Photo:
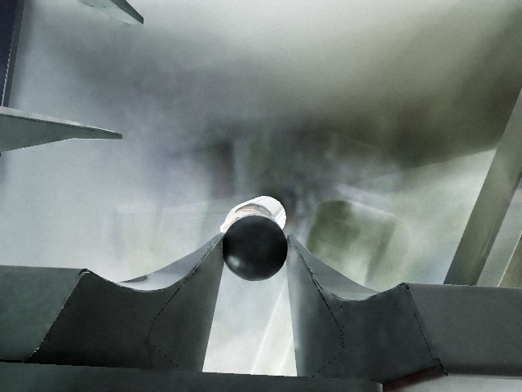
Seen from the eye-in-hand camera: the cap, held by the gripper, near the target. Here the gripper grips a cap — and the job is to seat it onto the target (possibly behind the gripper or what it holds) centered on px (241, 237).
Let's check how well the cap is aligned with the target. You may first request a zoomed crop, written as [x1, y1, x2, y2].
[190, 170, 330, 310]
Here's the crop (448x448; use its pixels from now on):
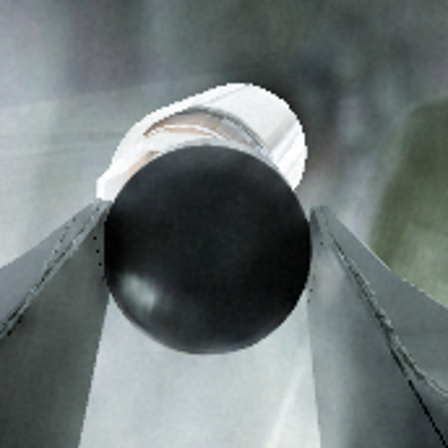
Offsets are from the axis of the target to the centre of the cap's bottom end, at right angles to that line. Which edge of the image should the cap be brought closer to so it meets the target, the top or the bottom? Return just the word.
top
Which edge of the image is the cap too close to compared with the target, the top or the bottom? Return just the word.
bottom
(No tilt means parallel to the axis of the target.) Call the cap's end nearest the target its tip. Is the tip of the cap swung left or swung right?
It's swung left.
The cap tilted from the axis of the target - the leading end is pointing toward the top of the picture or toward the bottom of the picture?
down
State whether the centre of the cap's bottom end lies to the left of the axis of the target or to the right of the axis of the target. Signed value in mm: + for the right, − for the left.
10
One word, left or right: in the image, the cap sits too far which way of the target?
right
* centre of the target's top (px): (165, 214)
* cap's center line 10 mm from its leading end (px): (207, 242)
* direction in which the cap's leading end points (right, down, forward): [0.01, 0.02, 1.00]
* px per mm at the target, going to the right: 4.8
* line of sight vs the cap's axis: 10°
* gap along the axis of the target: 6 mm
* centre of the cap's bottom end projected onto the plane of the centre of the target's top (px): (215, 225)
